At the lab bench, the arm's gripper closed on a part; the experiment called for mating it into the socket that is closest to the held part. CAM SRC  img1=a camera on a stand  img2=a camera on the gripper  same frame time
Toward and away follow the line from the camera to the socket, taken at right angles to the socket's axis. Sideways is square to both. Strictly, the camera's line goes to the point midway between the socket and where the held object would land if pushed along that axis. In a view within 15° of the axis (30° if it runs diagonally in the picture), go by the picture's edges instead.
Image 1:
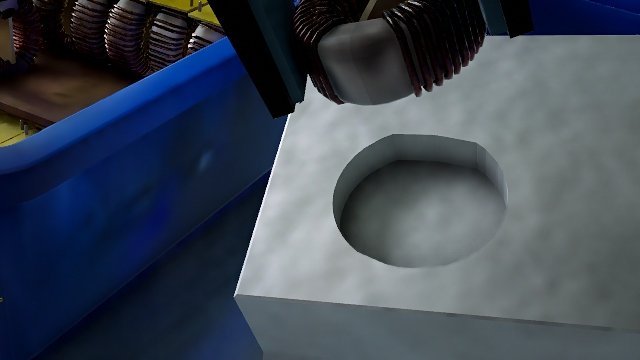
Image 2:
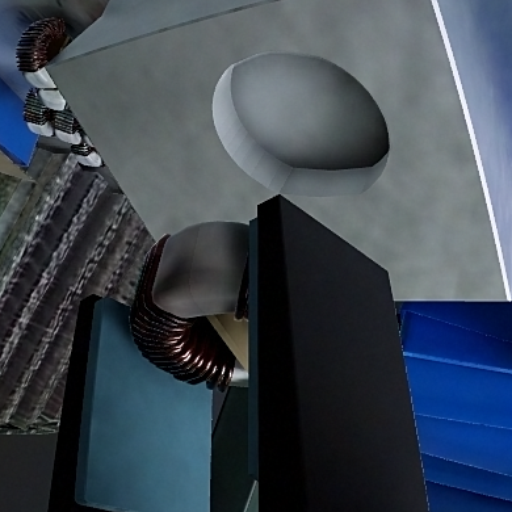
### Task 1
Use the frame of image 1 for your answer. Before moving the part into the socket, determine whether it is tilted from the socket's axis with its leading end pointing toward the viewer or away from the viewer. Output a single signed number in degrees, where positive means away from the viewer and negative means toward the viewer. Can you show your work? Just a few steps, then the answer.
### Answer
Leading end at [401, 59]
10 mm back along its center line: [385, 17]
If it were straight, that would be at [395, 21]
The difference has a component of 6.8 px away from the viewer
At about 3.34 px/mm, that's 6.8 / 3.34 = 2.0 mm
Its back end leans asin(2.0 / 10) = 12° that way, so its leading end points toward the viewer
=> -12

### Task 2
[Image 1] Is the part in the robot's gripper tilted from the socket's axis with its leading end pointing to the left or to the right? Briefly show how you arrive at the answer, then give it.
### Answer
Leading end at [401, 59]
10 mm back along its center line: [385, 17]
If it were straight, that would be at [395, 21]
The difference has a component of 9.5 px to the left
At about 5.16 px/mm, that's 9.5 / 5.16 = 1.8 mm
Its back end leans asin(1.8 / 10) = 10° that way, so its leading end points to the right
=> Right

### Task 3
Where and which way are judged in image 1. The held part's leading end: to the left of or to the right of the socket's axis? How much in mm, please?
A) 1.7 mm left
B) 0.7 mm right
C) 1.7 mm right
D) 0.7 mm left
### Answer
B

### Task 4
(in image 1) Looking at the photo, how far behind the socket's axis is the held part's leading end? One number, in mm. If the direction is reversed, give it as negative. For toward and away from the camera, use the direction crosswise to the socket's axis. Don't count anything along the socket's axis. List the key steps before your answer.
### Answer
Image 1: leading end at [401, 59], socket at [418, 194]
Image 2: leading end at [242, 274], socket at [297, 131]
Let g be the gap along the axis, d the offset away from image 1's camera, and s the offset to the right in image 1
s ≈ 0.7 mm
In image 1 it looks 27.8 mm out along the axis: 0.61 g + 0.79 d = 27.8
In image 2 it looks 4.2 mm across the axis (right is positive): 0.86 d - 0.51 s = 4.2
Solving: g = 38.7 mm, d = 5.3 mm
=> +5.3
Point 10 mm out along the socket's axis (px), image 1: [414, 168]
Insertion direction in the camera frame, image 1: [0.19, 0.61, 0.77]
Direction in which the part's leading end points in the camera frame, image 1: [0.37, 0.72, 0.59]
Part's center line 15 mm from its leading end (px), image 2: [232, 343]
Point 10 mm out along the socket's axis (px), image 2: [282, 158]
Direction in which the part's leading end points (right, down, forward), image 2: [0.10, -0.79, 0.61]
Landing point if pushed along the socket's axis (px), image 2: [308, 150]
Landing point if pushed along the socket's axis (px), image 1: [418, 176]

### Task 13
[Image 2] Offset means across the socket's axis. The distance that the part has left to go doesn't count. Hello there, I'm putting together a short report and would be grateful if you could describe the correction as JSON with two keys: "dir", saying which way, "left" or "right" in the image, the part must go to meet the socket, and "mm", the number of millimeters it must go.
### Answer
{"dir": "left", "mm": 4.2}
